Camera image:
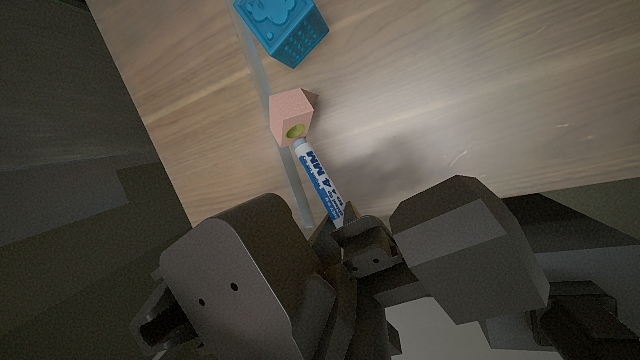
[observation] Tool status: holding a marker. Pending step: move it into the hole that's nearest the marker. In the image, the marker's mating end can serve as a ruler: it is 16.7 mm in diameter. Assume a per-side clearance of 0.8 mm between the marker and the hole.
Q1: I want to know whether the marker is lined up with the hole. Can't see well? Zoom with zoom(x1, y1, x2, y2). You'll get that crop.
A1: zoom(250, 110, 350, 210)
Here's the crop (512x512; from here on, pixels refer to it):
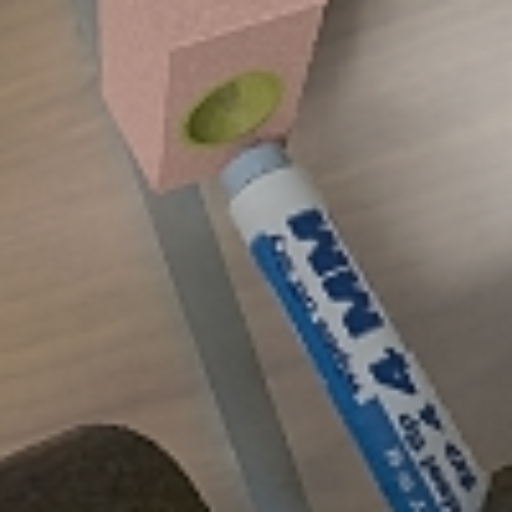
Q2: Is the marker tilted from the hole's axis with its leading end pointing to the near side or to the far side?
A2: near side
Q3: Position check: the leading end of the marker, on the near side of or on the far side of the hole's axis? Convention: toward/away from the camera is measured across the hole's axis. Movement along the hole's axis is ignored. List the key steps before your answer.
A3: Leading end at (243,147), hole at (232,111)
Gap along the axis ≈ 1.5 mm
Pushed straight in, it lands at (239,141)
Its miss has a component of 29.5 px to the far side
Scale that way ≈ 2.57 px/mm
Offset = 29.5 / 2.57 = 11.5 mm
Answer: far side
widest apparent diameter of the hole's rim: 102 px
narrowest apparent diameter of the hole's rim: 50 px
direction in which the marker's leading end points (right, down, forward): [-0.49, -0.86, 0.15]
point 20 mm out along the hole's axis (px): (285,200)
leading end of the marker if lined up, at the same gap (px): (236,117)
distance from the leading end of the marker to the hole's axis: 11.6 mm
